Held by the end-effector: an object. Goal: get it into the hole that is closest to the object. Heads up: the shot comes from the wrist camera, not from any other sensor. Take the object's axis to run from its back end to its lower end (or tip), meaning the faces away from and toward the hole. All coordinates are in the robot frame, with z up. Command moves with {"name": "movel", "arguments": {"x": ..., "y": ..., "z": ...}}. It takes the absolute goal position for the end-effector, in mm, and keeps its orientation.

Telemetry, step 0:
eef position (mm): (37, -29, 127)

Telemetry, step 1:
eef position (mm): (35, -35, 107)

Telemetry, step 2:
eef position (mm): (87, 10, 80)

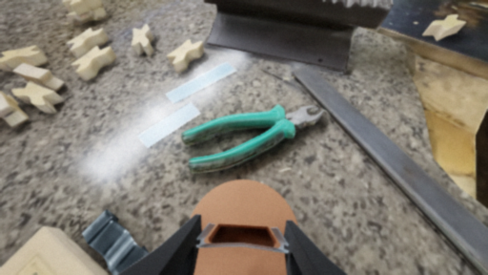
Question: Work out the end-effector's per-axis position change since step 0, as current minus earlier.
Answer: (50, 39, -47)
